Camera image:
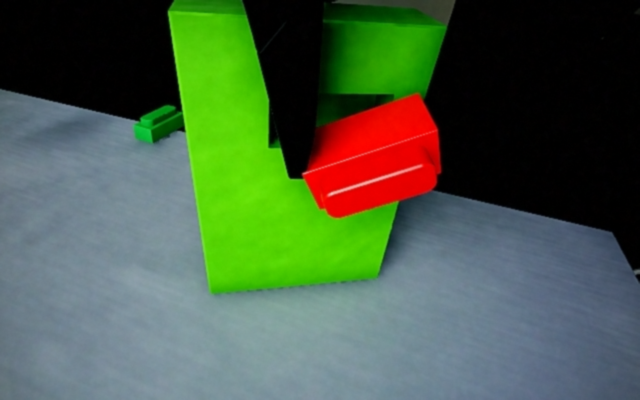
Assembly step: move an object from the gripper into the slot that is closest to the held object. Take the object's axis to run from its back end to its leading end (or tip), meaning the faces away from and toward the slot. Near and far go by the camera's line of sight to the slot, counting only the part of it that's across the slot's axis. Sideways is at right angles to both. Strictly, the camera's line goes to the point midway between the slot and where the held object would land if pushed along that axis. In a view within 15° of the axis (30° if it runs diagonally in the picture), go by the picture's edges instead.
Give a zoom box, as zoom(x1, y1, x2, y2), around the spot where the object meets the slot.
zoom(180, 10, 480, 310)
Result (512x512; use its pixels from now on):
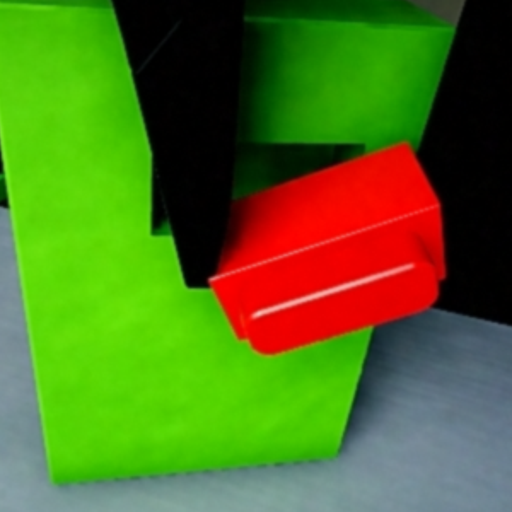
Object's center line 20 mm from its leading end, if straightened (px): (351, 283)
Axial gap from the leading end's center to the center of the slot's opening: 6.0 mm
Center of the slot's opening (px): (257, 190)
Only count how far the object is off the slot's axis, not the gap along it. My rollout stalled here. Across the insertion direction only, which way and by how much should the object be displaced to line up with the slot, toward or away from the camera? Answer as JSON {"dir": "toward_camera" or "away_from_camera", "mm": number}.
{"dir": "toward_camera", "mm": 4.8}
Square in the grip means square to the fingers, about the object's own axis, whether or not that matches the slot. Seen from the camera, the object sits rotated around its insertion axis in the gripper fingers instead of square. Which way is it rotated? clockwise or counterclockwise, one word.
counterclockwise
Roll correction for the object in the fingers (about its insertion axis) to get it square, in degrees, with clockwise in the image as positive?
27.8°
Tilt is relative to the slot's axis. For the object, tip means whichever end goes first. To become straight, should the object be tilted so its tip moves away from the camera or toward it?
It should be tilted so its tip moves away from the camera.
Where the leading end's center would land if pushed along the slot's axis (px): (300, 195)
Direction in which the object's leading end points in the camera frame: [-0.13, -0.74, 0.66]
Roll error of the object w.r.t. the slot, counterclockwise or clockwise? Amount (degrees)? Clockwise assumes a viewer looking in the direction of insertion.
Counterclockwise, 24.2°
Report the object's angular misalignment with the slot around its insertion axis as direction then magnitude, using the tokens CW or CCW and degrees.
CCW 24.2
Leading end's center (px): (310, 212)
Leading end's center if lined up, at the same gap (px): (265, 208)
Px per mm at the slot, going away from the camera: 5.4
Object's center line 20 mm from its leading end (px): (340, 302)
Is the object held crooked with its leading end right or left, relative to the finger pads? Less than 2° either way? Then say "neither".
neither
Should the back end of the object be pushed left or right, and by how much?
Right, 7.2°
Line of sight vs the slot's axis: 29.2°
